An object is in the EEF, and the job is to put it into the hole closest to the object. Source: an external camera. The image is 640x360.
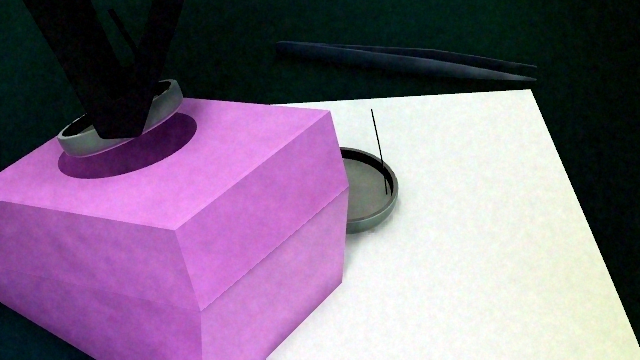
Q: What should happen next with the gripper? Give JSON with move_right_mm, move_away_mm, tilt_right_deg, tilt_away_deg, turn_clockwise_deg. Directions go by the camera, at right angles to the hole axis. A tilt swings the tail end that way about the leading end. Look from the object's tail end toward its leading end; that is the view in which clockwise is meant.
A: {"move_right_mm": -1.6, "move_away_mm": 6.5, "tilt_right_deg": 8, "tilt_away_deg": -11, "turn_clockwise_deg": 0}
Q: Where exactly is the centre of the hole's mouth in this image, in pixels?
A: [127, 143]
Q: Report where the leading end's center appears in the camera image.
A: [127, 130]
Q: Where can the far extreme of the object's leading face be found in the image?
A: [125, 119]
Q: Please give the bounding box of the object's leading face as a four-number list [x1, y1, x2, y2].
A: [70, 101, 184, 159]
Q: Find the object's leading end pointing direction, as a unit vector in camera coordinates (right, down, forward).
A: [0.40, 0.87, 0.27]
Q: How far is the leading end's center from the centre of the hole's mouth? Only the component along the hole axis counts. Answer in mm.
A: 8 mm
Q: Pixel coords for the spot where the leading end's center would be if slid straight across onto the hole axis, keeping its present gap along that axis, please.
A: [121, 125]
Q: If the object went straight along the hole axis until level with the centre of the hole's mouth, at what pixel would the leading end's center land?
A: [133, 148]
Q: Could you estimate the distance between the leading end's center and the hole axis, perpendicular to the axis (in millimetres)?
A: 7
